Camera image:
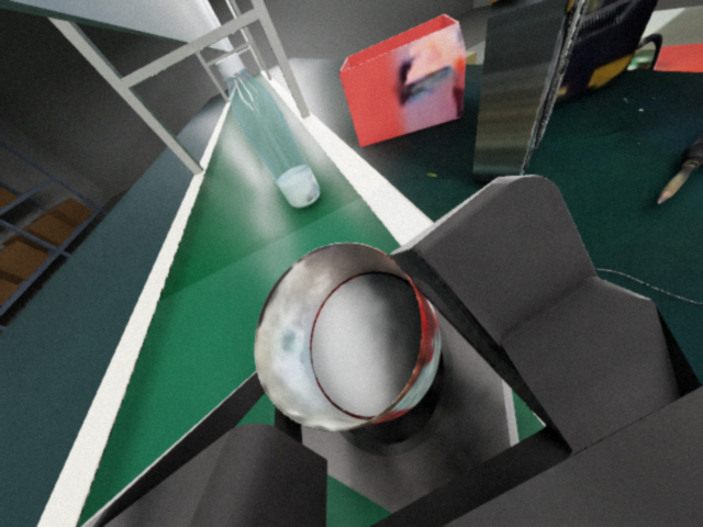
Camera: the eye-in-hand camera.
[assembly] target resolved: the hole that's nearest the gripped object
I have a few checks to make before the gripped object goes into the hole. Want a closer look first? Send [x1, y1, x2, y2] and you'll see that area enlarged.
[210, 190, 500, 480]
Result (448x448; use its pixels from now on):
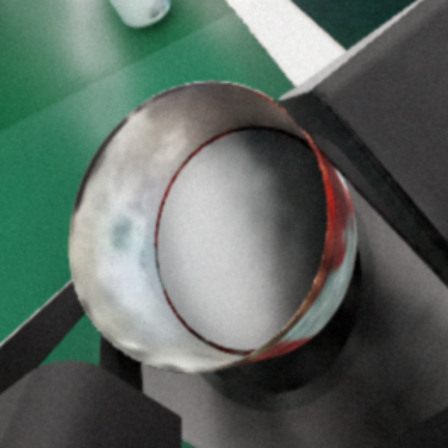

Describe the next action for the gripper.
Tilt the gripped object's back end 7° farther from the camera, pivoting on its leading end. Shift the gripped object 10.9 mm down in the image and 1.1 mm farther from the camera. Then slide it straight in.
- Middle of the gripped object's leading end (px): (241, 224)
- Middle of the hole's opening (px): (253, 260)
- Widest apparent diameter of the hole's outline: 231 px
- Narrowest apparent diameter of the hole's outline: 183 px
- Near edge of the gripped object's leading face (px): (356, 262)
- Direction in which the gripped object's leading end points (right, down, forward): [0.52, 0.43, 0.74]
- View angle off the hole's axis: 34°
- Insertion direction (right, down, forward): [0.61, 0.45, 0.65]
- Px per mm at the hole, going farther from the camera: 2.1
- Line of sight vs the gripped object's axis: 30°
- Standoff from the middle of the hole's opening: 16.2 mm
